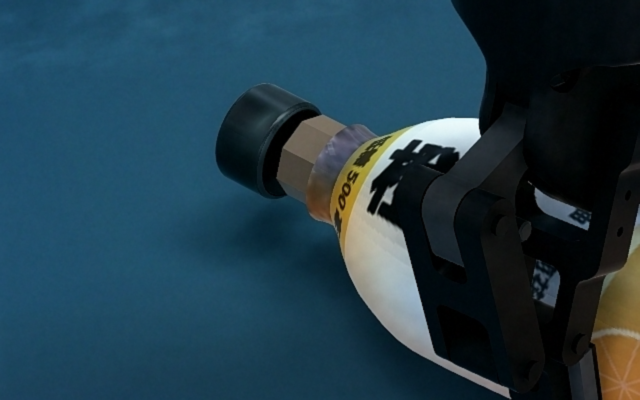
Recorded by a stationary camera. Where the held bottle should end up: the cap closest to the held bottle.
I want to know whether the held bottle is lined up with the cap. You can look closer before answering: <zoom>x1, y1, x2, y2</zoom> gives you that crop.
<zoom>220, 60, 390, 230</zoom>
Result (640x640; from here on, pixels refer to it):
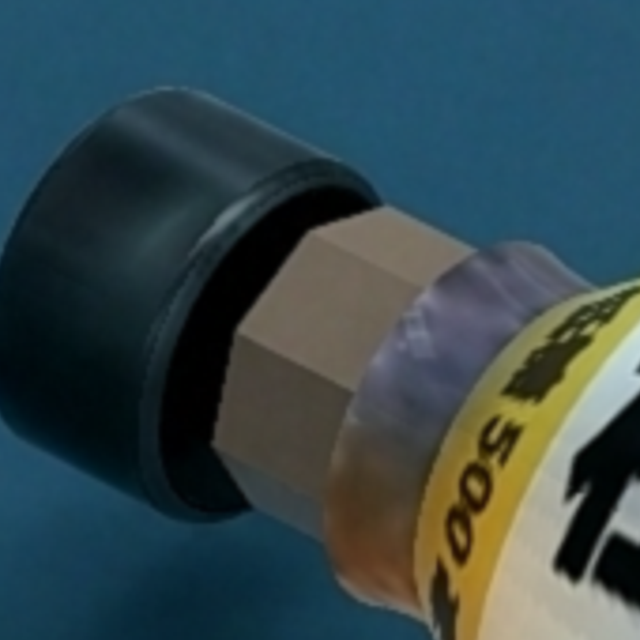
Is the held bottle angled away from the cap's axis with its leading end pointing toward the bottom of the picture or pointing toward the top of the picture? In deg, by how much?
0°
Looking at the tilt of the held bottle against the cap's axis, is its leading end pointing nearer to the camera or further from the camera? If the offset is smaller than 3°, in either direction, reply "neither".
neither
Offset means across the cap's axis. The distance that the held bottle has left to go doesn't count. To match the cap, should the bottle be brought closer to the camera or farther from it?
Farther
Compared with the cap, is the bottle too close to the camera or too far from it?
Too close
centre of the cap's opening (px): (274, 349)
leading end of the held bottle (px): (319, 355)
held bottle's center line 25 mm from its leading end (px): (579, 489)
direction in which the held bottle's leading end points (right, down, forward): [-0.76, -0.40, 0.50]
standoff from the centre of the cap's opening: 4.7 mm
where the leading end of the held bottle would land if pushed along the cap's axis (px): (271, 330)
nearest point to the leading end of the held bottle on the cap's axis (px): (322, 374)
